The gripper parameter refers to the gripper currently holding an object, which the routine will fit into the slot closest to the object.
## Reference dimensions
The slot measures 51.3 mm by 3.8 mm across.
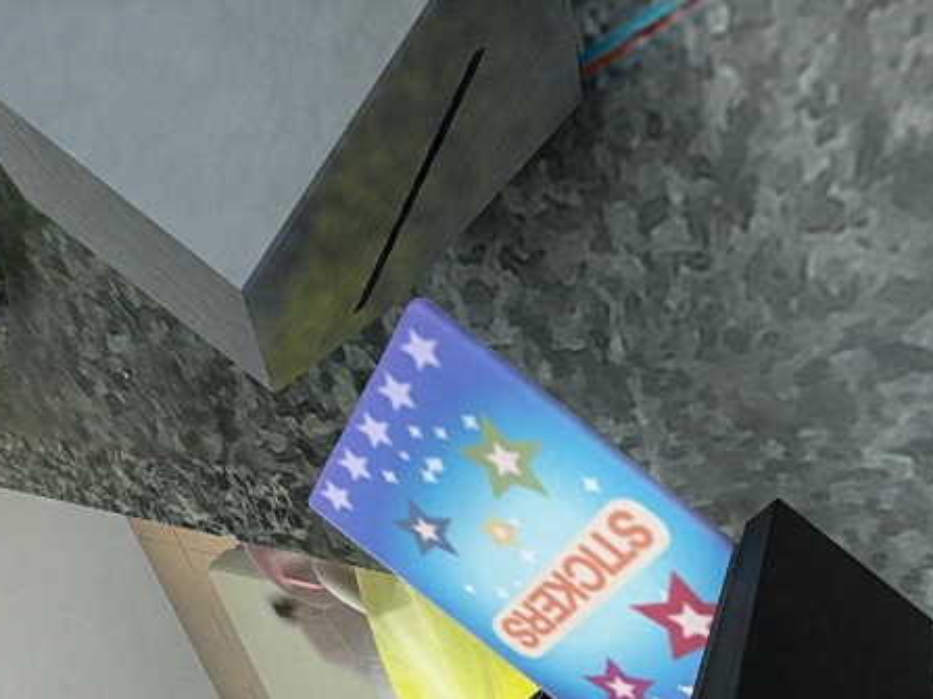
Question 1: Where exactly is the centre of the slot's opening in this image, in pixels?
[411, 198]
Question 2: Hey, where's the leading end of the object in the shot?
[353, 409]
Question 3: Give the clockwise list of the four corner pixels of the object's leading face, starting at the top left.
[406, 303], [416, 296], [313, 490], [303, 499]
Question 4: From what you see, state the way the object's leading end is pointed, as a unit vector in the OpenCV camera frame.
[-0.78, -0.62, -0.06]
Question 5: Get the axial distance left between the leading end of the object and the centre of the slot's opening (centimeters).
1.43 cm
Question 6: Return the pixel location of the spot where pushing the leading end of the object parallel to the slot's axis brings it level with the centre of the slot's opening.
[279, 351]
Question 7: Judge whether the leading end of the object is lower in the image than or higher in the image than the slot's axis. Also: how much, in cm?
Lower, 3.16 cm
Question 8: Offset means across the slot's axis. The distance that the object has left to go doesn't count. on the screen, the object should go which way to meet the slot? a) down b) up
b
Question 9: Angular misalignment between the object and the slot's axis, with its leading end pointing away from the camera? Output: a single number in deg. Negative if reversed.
0
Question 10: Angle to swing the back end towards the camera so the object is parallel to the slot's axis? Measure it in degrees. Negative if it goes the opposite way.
0
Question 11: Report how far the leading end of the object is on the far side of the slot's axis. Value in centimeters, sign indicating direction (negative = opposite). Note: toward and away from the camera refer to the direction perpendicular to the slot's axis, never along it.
-0.64
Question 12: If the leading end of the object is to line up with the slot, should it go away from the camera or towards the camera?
Away
